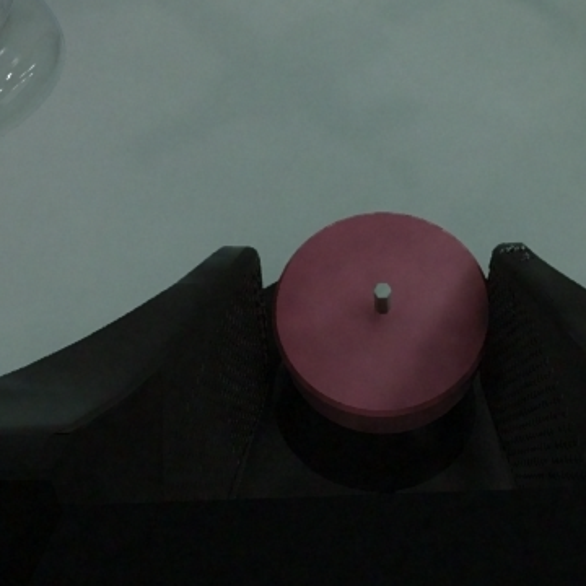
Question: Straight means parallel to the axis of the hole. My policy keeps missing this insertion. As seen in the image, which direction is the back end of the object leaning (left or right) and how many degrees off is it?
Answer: Left, 4.3 degrees
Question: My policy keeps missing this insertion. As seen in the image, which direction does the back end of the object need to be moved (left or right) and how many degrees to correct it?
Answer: Right, 4.3 degrees
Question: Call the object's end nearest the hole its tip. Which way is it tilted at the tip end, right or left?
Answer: right
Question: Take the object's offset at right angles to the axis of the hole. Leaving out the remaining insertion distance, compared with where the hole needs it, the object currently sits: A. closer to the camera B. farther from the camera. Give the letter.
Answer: B
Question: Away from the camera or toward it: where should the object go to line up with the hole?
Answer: Toward it
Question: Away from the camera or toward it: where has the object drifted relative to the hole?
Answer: Away from it
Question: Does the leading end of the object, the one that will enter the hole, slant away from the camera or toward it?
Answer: away
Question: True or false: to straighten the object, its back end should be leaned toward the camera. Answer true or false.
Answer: false
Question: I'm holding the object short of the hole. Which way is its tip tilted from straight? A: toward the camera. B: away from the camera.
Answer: B
